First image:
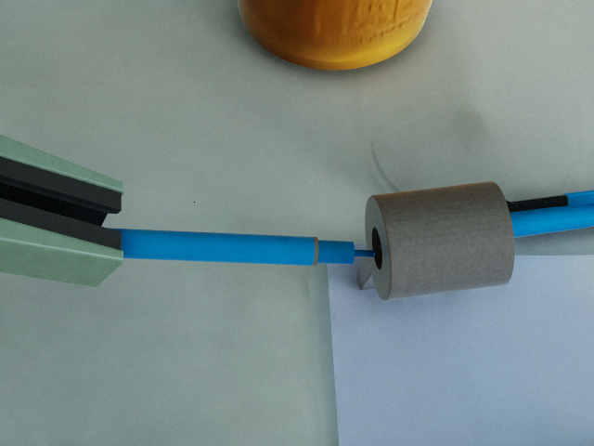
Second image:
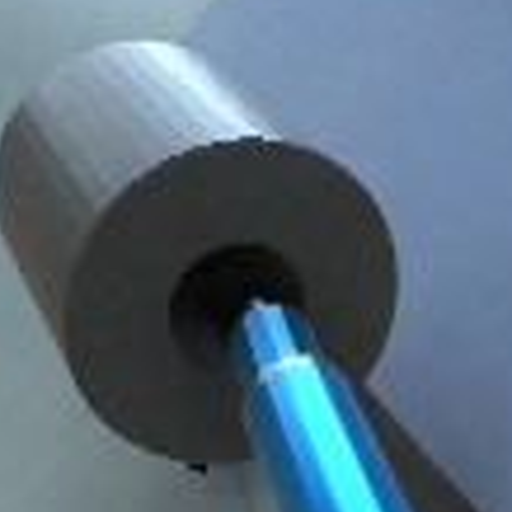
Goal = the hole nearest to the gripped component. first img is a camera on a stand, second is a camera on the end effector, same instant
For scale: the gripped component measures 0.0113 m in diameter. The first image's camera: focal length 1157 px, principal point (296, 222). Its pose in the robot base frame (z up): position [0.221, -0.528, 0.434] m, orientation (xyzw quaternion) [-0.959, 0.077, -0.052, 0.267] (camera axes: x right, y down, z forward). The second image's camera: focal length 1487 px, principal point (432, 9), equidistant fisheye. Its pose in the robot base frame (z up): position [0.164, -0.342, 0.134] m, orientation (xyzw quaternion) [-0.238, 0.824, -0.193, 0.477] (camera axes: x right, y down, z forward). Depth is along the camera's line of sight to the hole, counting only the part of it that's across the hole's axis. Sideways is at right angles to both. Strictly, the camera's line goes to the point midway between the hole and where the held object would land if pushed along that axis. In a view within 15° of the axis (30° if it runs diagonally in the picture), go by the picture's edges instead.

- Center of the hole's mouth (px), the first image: (376, 248)
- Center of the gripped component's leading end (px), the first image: (375, 253)
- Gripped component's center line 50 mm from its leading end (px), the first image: (246, 248)
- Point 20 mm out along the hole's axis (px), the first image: (326, 254)
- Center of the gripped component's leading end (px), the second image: (255, 304)
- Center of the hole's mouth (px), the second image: (237, 310)
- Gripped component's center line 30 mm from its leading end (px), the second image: (310, 439)
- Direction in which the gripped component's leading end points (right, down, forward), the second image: [-0.28, -0.26, 0.92]
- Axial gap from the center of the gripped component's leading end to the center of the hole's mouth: 0.08 cm
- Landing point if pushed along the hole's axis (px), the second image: (253, 301)
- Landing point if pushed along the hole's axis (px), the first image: (377, 253)
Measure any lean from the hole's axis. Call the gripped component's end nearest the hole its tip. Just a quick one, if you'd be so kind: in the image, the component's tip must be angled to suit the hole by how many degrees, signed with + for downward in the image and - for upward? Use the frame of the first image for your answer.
-9°
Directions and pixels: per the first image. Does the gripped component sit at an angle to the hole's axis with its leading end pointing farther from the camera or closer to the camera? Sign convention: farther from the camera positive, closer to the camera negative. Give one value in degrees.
+1
